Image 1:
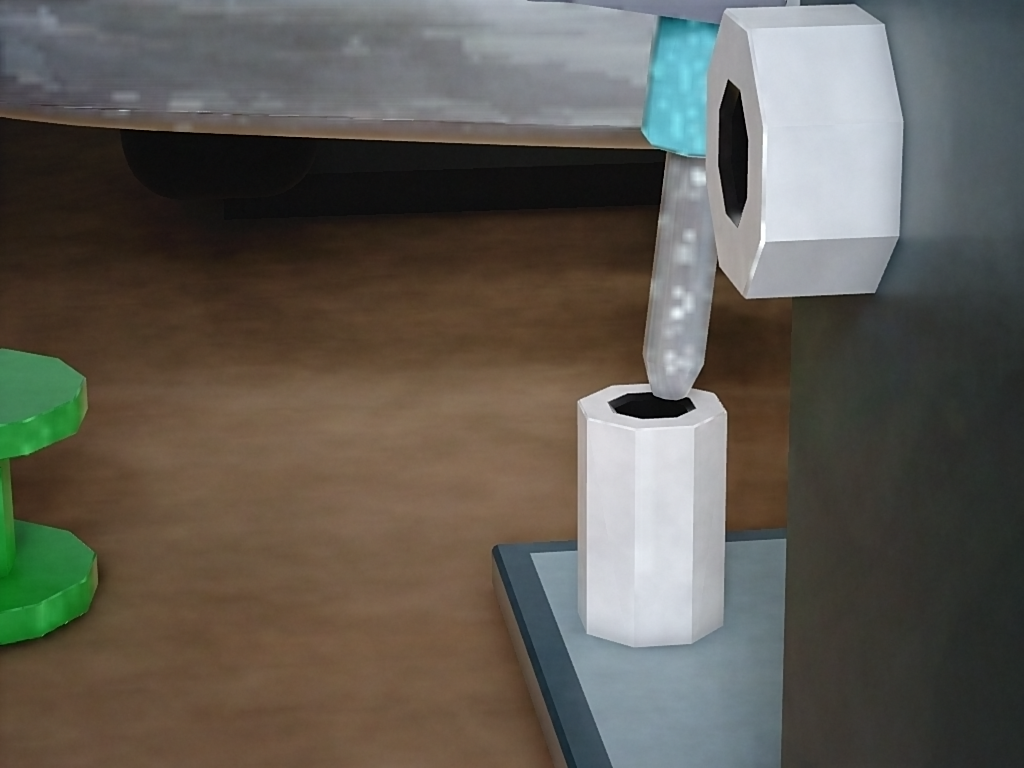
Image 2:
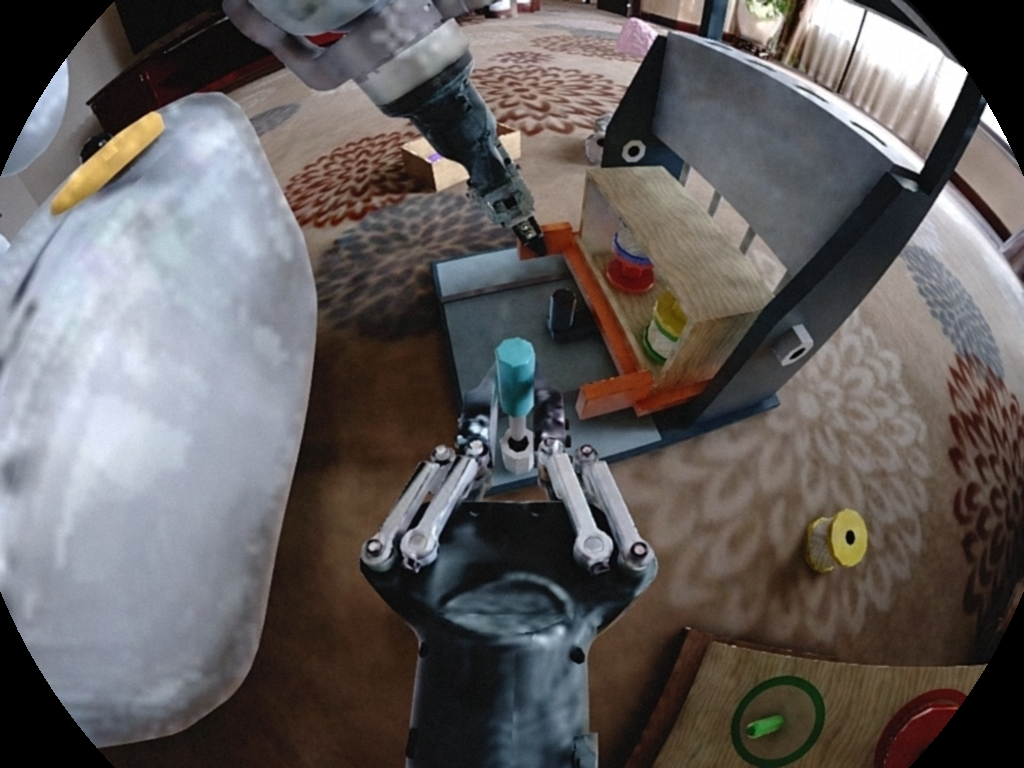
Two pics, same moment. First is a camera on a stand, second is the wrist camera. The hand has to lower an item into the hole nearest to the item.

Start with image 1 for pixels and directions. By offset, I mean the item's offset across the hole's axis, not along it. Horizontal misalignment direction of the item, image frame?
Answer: right

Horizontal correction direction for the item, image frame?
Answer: left

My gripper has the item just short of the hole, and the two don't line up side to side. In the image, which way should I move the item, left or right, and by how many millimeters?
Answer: Left, 3 mm

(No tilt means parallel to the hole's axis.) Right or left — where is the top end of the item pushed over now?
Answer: It is pushed over to the right.

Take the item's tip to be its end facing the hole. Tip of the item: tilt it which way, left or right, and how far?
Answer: 6° to the right

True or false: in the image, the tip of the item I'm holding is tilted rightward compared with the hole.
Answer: False
